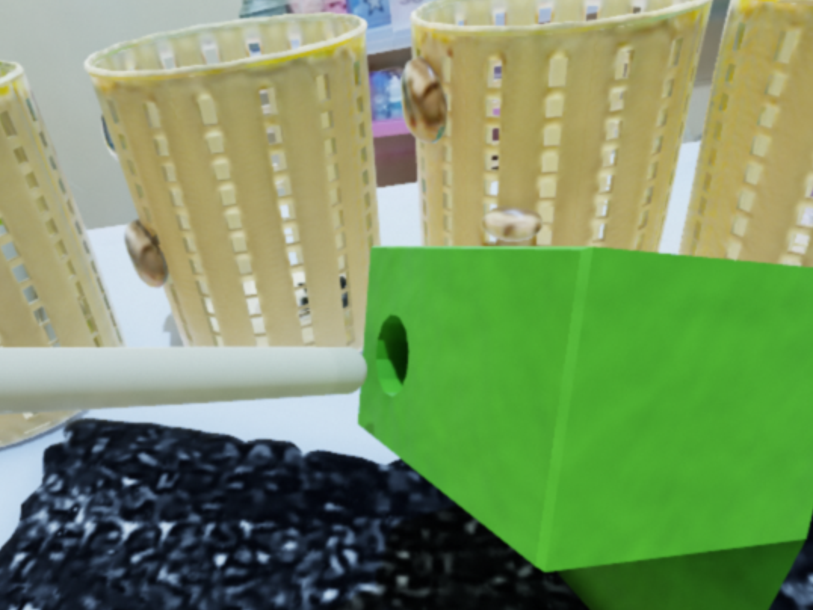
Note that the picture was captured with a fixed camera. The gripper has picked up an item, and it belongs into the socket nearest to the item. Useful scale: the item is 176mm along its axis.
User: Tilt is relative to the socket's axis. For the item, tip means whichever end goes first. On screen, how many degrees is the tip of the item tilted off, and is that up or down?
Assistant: 1.7°, up
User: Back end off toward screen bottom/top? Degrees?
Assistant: Toward screen bottom, 1.7°
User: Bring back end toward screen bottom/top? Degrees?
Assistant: Toward screen top, 1.7°
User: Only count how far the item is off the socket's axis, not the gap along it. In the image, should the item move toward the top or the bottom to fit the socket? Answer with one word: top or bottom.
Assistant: top
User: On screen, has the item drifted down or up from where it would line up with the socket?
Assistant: Down
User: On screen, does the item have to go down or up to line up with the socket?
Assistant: Up
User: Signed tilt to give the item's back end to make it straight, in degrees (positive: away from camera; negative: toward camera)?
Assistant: +12.7°
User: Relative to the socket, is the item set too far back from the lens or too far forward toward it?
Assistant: Too far back from the lens, 3 mm.
